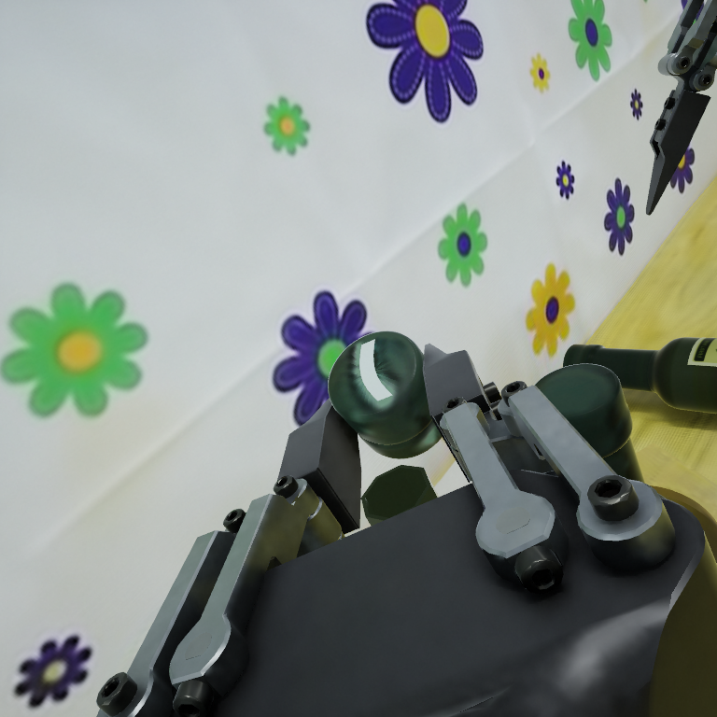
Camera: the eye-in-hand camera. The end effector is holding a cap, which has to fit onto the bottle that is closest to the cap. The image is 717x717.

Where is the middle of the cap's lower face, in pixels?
(408,416)
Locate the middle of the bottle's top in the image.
(394,491)
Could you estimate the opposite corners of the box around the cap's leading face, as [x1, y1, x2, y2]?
[365, 375, 454, 460]
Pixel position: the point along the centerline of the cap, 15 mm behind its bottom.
(390,394)
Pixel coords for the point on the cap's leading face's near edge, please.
(431,450)
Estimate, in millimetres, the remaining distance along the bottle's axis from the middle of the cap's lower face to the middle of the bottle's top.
23.4 mm
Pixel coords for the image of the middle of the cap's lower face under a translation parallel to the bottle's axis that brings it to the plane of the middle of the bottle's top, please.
(435,467)
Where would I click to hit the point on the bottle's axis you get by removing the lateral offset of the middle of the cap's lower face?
(366,441)
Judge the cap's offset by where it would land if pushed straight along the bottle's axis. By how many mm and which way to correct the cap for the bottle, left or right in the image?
16.0 mm left
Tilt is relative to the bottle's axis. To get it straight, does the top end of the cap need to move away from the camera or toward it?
Away
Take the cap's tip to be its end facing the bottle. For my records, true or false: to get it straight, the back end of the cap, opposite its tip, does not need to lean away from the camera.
False
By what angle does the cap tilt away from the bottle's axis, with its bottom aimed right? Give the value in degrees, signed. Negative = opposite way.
8
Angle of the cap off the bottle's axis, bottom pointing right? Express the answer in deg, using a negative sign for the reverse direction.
8
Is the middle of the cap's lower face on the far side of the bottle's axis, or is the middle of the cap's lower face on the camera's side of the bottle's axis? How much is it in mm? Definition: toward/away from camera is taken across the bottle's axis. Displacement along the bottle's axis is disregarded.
far side, 0.8 mm
